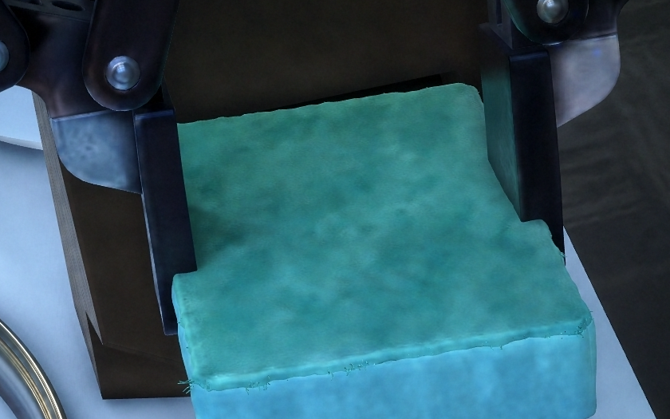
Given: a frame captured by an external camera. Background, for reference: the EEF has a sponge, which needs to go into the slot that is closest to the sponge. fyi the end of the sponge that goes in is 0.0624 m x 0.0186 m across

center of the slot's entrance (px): (307, 154)
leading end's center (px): (310, 141)
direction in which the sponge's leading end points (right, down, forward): [-0.20, -0.51, 0.84]
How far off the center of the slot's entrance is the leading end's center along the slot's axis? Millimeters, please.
Can't tell exactly when looking along the axis: roughly 0 to 34 mm. A look from the side would help.
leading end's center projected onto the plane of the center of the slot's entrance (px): (299, 134)
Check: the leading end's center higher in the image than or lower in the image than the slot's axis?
higher
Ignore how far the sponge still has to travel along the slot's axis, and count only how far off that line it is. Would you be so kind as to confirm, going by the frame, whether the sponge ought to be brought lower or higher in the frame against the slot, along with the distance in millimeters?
Lower, 3.8 mm
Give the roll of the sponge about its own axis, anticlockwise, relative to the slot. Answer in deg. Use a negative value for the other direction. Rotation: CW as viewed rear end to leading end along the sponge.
-2.8
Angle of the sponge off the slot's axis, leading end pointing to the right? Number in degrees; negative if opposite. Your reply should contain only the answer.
+1.6
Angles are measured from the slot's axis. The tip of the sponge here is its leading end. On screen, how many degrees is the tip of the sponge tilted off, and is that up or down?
20.6°, up
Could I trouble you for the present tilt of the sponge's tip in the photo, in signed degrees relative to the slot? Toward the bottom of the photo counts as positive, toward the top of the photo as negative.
-20.6°
